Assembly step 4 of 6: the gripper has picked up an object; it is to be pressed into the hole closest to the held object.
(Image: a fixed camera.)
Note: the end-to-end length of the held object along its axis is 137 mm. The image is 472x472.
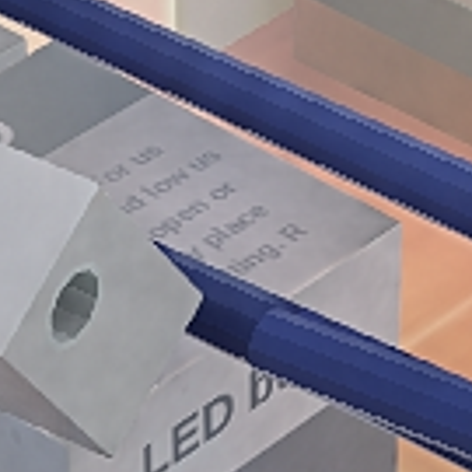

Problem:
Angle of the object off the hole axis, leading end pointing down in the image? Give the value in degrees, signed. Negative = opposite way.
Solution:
1

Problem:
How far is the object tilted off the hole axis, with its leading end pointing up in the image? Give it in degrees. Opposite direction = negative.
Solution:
-1
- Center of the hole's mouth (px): (74, 306)
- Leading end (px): (264, 339)
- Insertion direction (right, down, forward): [-0.88, -0.31, 0.37]
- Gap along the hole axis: 26.3 mm
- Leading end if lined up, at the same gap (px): (251, 382)
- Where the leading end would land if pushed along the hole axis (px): (87, 264)
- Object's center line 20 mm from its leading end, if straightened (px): (404, 398)
